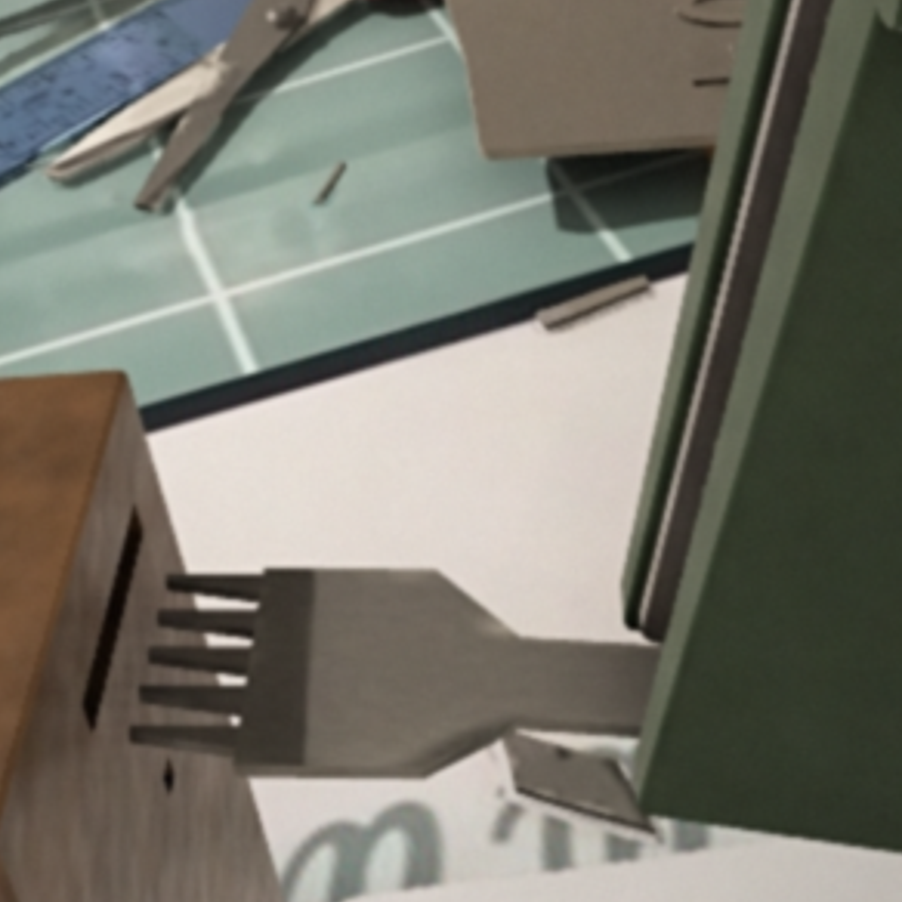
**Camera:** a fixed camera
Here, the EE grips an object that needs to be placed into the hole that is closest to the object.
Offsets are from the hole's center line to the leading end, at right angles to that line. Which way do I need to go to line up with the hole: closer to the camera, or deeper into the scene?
Closer to the camera.
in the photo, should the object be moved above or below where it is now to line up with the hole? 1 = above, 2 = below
1
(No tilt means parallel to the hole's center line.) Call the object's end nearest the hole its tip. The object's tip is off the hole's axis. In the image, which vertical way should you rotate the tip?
Down
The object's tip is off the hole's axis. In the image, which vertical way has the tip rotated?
Up
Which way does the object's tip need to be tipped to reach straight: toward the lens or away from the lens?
Away from the lens, by 6.5°.
